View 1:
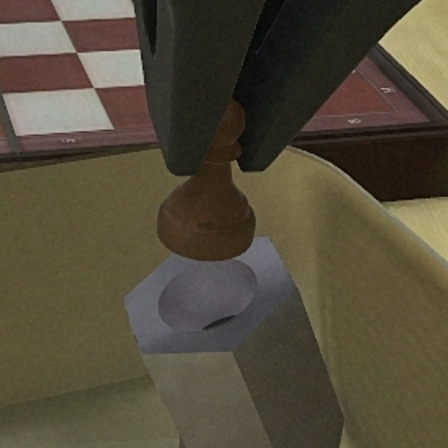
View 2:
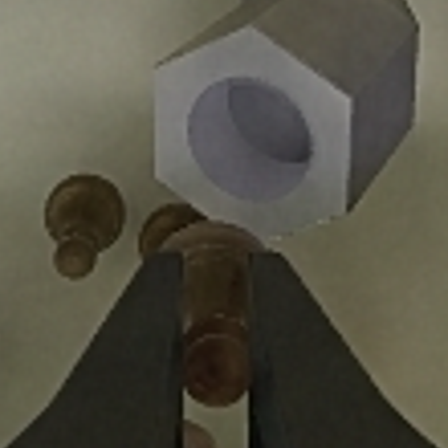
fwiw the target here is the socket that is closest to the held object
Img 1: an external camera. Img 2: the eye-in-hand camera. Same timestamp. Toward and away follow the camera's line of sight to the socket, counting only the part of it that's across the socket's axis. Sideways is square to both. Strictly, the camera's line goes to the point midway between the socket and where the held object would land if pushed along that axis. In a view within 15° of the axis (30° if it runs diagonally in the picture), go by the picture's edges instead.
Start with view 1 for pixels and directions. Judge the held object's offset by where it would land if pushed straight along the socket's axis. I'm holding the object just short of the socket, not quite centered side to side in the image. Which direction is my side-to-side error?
Rightward.

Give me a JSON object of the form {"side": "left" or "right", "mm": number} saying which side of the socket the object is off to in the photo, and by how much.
{"side": "right", "mm": 2.9}

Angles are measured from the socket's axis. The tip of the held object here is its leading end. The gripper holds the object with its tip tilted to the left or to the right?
The tip is tilted to the left.

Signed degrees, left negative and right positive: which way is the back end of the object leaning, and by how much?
+23°

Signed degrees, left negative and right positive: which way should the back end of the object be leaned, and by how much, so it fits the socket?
-23°

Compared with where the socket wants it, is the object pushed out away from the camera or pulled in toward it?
Pulled in

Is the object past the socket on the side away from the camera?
No
